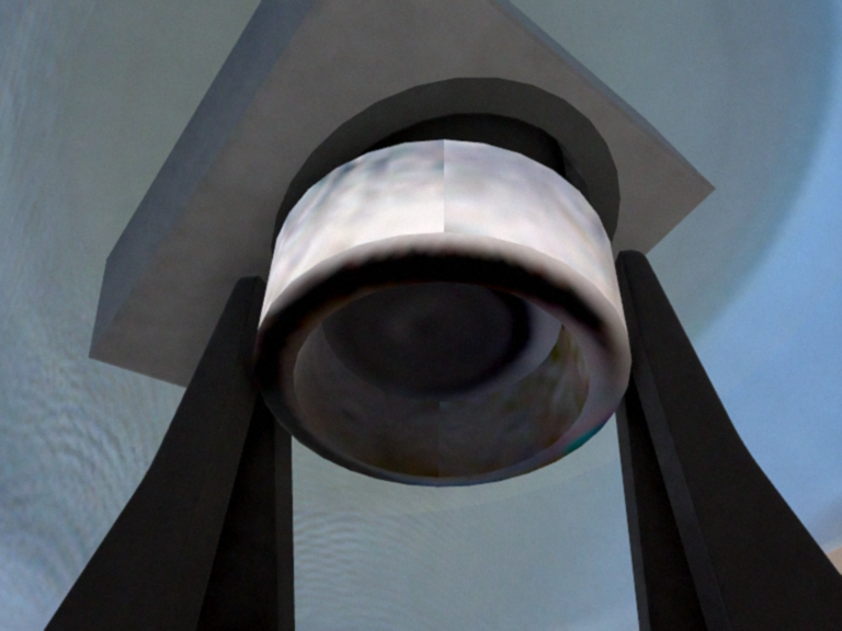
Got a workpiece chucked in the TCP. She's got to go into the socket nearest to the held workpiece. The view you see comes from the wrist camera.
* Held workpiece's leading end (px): (441, 291)
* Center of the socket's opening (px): (452, 250)
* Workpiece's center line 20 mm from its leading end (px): (440, 383)
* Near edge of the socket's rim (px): (404, 126)
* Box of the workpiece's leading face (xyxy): [273, 140, 613, 399]
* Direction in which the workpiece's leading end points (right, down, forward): [0.03, -0.69, 0.73]
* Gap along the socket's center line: 2.0 cm
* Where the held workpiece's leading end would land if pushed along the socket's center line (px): (416, 224)
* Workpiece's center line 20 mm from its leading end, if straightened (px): (474, 379)
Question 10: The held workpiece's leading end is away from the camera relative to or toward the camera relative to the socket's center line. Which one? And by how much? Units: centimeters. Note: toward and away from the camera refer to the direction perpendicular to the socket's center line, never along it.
Toward, 0.9 cm
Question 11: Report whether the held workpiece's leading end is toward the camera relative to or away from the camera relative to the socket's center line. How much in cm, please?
Toward, 0.9 cm
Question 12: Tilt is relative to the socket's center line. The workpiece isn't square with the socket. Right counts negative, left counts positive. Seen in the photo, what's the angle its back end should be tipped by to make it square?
-13.7°
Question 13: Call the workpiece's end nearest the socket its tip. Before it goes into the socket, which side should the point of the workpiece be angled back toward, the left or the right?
It should be angled back toward the left.
